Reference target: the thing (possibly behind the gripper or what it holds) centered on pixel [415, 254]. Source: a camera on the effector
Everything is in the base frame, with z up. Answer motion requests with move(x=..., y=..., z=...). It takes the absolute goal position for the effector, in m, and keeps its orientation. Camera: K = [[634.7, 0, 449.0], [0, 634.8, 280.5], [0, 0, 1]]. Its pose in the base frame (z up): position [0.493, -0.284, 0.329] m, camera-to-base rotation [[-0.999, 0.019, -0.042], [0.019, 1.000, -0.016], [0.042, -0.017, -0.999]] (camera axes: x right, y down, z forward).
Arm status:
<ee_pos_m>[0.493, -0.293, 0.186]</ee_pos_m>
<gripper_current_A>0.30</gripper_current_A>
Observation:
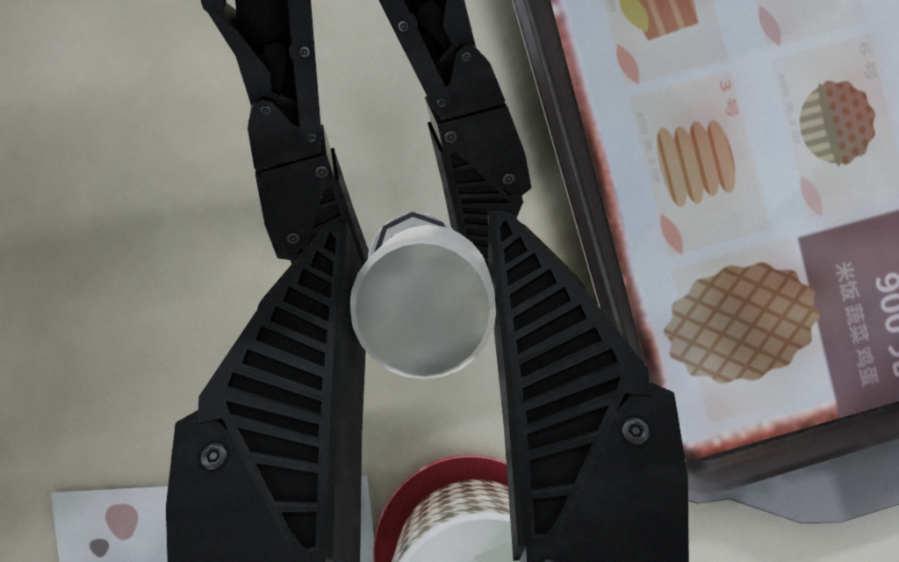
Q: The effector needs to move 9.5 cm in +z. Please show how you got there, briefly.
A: Now at [0.493, -0.293, 0.186]
Move by [0.000, 0.000, 0.095]
x: 0.493 + 0.000 = 0.493
y: -0.293 + 0.000 = -0.293
z: 0.186 + 0.095 = 0.281
Answer: move(x=0.493, y=-0.293, z=0.281)

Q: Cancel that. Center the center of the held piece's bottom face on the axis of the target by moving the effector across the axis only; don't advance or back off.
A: move(x=0.497, y=-0.303, z=0.186)
